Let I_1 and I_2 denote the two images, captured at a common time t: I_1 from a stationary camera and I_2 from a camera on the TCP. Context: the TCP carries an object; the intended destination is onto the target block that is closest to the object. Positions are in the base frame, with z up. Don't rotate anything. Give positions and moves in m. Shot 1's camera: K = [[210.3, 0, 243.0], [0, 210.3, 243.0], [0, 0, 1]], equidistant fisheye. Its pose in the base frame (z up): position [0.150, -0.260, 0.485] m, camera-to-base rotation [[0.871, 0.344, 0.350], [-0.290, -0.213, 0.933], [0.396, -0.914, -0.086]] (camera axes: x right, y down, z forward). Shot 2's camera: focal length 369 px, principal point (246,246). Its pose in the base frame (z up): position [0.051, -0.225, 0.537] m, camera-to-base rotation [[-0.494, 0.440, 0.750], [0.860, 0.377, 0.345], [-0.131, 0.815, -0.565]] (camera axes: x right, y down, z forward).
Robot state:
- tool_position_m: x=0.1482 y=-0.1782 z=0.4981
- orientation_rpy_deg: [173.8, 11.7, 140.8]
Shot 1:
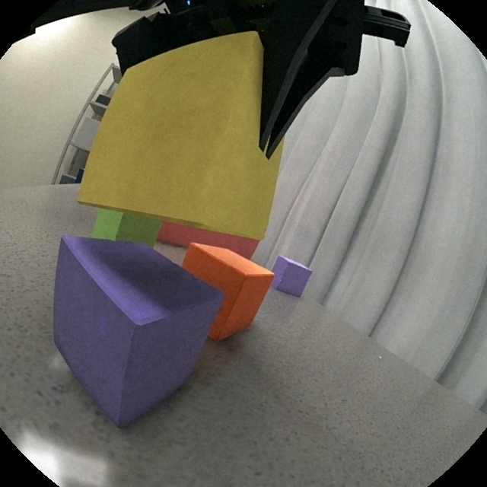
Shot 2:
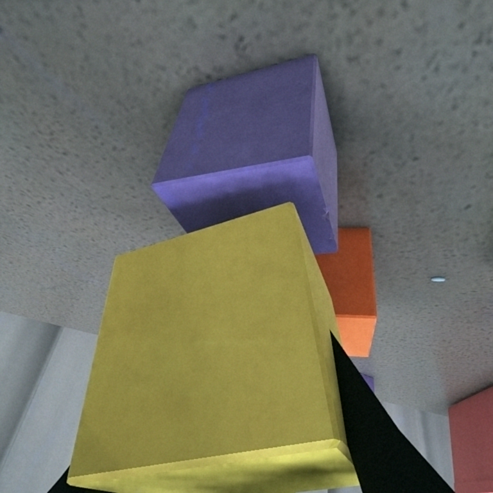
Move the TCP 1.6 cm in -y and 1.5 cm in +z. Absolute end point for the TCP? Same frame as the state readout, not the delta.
x=0.1482 y=-0.1942 z=0.5131

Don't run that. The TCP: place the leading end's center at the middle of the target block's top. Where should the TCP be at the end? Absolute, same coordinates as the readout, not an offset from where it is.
x=0.1420 y=-0.1785 z=0.4778
